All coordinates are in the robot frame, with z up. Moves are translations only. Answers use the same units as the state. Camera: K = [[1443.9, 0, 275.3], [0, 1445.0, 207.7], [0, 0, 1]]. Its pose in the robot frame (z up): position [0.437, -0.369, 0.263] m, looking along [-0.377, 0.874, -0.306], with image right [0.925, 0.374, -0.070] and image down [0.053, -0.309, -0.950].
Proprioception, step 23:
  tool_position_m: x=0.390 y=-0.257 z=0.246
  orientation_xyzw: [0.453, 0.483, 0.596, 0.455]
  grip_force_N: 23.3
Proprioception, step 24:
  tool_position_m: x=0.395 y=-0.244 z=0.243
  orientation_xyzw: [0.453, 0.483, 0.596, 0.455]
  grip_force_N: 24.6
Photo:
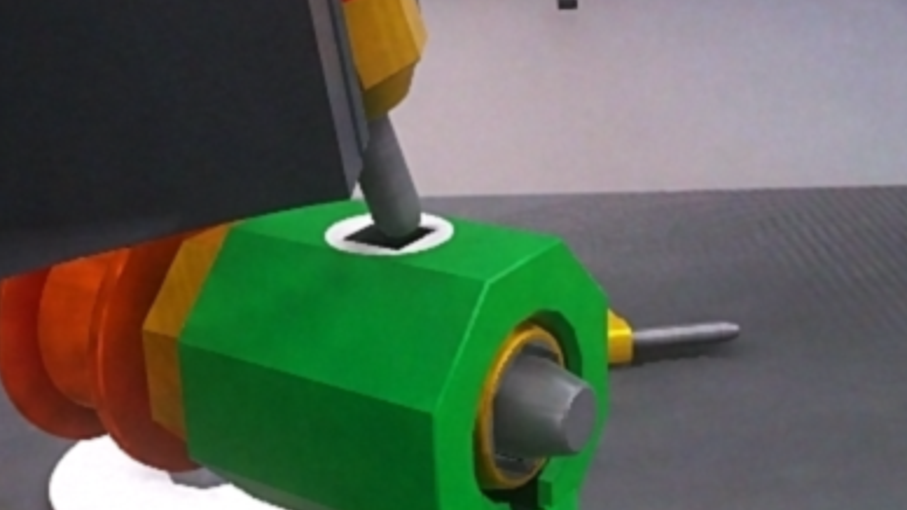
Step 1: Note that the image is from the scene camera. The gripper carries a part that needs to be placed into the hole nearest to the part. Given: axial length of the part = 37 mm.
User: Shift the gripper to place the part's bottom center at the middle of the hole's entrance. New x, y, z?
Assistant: x=0.392 y=-0.241 z=0.241
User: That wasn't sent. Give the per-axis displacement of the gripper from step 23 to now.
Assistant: x=0.005 y=0.013 z=-0.003
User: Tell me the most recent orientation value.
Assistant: [0.453, 0.483, 0.596, 0.455]
